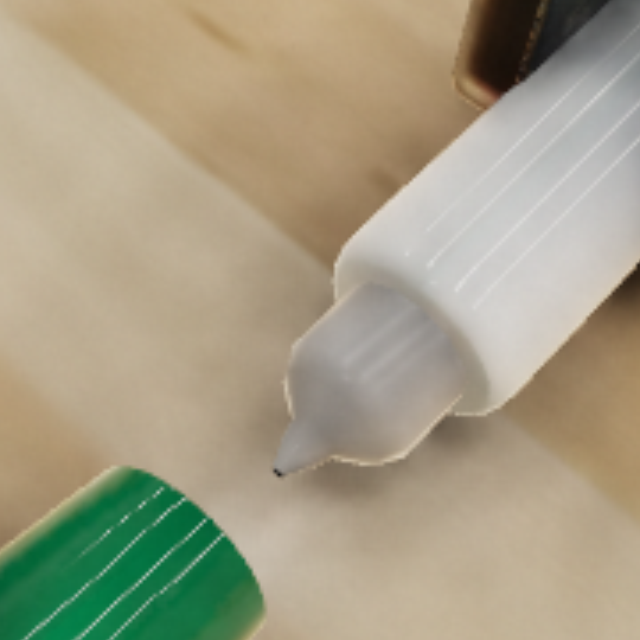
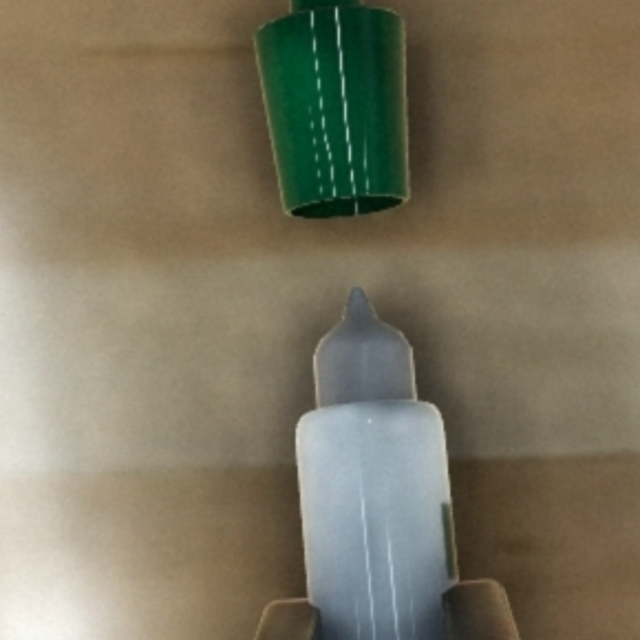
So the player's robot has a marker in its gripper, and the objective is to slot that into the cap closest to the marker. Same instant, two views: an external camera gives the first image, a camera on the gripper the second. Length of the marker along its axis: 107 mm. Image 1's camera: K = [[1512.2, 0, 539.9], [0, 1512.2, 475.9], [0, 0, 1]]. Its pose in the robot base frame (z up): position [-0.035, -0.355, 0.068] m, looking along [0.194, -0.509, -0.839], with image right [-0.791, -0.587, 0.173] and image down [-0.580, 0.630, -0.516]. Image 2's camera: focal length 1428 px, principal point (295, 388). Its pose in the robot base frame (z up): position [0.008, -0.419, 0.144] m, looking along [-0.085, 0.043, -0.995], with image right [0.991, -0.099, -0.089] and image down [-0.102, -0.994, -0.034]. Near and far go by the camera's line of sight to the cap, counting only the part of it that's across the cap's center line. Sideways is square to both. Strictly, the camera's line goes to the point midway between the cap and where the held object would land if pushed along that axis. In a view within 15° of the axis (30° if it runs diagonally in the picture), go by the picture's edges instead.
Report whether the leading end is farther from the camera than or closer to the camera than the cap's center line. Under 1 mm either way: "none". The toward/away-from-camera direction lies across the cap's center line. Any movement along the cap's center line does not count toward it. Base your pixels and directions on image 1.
farther

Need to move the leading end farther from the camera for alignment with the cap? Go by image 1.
no

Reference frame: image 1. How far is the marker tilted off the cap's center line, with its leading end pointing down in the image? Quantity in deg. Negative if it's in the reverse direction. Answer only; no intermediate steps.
2

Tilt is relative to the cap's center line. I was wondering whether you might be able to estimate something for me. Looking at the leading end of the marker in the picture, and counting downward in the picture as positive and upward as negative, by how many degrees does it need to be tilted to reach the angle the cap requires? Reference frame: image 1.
-2°

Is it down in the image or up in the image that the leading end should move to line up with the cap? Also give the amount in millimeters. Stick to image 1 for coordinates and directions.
0 mm

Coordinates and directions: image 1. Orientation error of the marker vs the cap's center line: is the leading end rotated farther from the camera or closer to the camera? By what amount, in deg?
farther, 6 degrees

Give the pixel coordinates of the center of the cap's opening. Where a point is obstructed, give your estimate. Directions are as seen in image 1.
(186, 548)

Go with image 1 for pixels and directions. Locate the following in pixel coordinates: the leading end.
(277, 472)

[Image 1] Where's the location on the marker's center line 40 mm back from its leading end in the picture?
(599, 151)

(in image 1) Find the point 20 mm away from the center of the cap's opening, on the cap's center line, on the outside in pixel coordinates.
(371, 376)

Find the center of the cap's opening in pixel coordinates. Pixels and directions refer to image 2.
(346, 207)

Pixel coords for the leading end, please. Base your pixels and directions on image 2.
(356, 287)

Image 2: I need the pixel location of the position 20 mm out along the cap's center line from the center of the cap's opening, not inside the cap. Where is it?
(363, 372)

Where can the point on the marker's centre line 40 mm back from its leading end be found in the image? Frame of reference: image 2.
(386, 622)

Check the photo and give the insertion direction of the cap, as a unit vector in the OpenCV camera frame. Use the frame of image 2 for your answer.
[-0.10, -0.99, 0.04]

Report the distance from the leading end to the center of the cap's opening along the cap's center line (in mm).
10 mm

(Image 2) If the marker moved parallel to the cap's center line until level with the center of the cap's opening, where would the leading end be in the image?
(348, 209)

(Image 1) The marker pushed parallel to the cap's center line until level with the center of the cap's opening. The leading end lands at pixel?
(185, 558)
